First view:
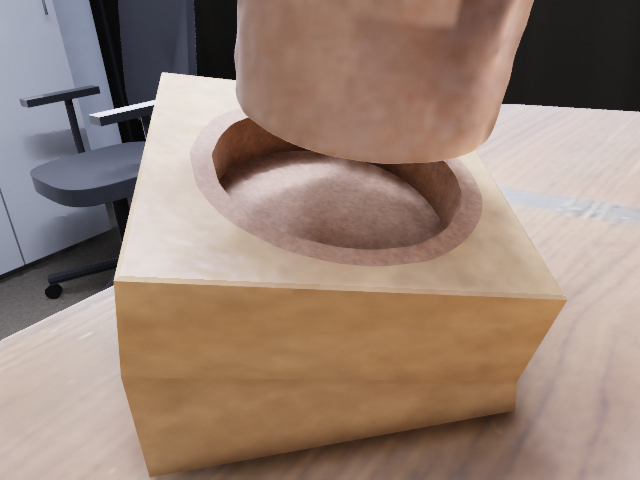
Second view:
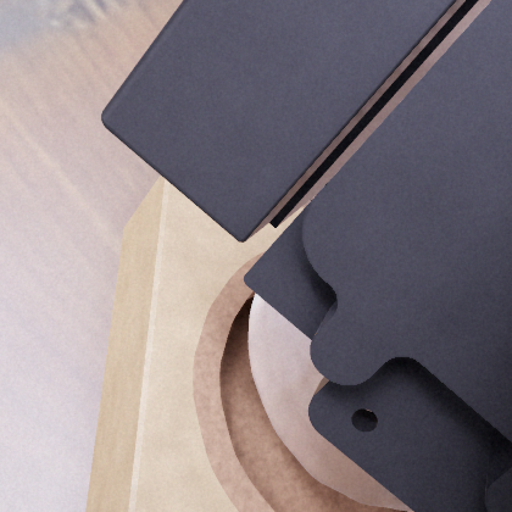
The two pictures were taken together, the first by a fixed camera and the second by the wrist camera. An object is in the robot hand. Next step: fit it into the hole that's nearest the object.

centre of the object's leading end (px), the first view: (363, 106)
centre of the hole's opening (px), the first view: (338, 167)
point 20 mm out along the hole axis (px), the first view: (352, 105)
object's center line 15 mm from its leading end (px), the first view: (372, 52)
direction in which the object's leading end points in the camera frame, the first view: [-0.11, 0.81, 0.57]
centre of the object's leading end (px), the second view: (393, 353)
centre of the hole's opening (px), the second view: (362, 395)
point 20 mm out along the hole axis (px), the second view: (407, 369)
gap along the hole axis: 18.8 mm
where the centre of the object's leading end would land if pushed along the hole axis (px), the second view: (351, 379)
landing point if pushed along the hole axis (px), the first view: (350, 163)
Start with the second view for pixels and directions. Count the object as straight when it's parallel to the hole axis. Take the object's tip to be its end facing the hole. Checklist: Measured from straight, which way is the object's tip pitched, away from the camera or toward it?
The tip is pitched 5.0° away from the camera.
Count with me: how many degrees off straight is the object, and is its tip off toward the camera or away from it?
5.0 degrees, away from the camera.
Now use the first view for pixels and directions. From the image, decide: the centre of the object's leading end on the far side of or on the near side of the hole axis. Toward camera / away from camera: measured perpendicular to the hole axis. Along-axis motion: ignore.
far side
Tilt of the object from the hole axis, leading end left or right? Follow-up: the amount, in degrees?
right, 3.7°
